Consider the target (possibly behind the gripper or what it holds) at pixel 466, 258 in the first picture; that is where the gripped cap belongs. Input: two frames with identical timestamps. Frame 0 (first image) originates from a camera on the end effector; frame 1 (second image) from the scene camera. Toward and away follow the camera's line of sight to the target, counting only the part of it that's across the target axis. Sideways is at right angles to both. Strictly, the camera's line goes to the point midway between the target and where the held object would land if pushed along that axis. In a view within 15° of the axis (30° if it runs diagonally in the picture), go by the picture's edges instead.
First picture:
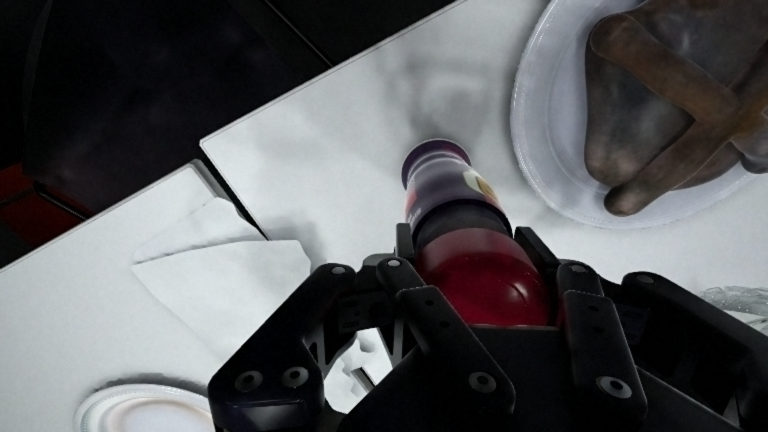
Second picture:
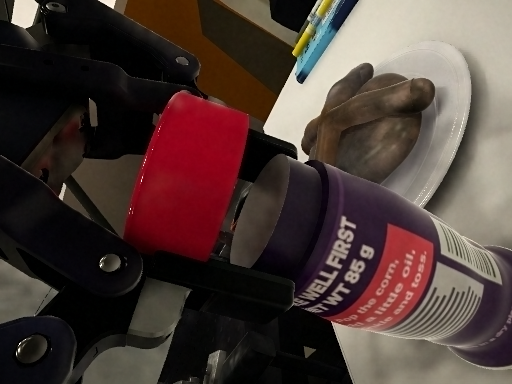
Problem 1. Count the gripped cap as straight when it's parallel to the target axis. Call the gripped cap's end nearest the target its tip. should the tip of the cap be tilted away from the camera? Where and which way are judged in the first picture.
no

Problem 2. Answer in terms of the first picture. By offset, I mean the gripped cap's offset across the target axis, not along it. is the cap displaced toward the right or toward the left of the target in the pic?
toward the left

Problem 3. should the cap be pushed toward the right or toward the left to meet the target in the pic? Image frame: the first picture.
toward the right

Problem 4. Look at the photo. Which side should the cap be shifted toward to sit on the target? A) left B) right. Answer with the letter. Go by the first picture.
B

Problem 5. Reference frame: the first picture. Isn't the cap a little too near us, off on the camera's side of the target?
No

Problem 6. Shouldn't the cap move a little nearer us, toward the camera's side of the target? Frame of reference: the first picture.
Yes
